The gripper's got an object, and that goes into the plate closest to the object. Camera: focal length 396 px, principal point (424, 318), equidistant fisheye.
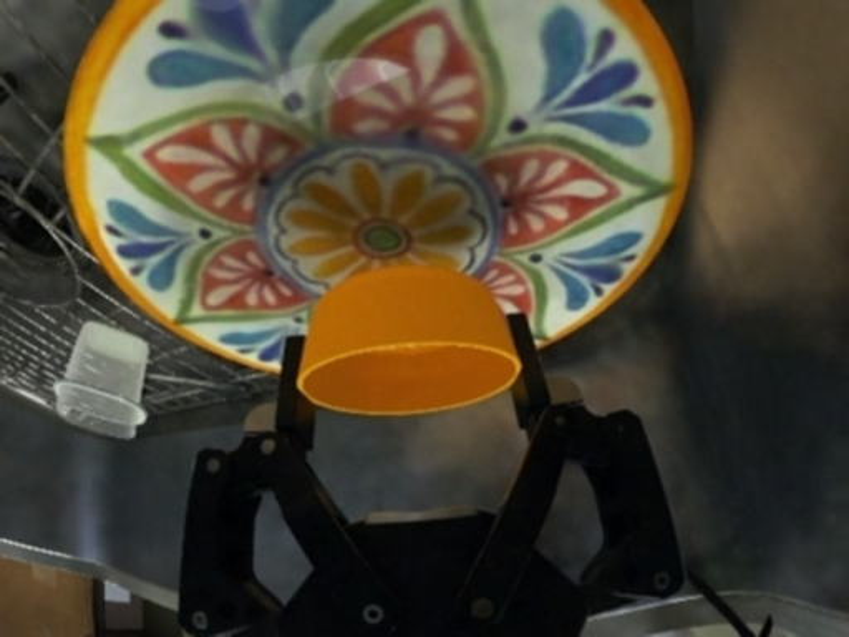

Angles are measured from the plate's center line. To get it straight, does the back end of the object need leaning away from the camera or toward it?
Toward the camera
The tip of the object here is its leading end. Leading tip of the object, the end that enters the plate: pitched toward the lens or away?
Toward the lens
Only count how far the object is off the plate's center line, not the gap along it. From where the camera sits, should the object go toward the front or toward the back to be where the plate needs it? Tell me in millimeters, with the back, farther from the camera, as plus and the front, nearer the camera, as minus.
+5.8 mm
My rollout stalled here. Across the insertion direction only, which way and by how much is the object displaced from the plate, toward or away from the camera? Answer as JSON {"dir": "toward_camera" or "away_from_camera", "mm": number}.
{"dir": "toward_camera", "mm": 5.8}
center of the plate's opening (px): (370, 263)
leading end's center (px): (404, 312)
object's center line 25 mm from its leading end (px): (409, 378)
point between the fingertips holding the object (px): (405, 322)
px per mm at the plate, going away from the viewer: 1.5
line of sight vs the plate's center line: 50°
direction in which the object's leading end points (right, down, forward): [-0.09, -0.89, 0.45]
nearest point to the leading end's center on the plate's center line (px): (370, 322)
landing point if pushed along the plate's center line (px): (400, 253)
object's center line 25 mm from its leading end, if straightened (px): (408, 375)
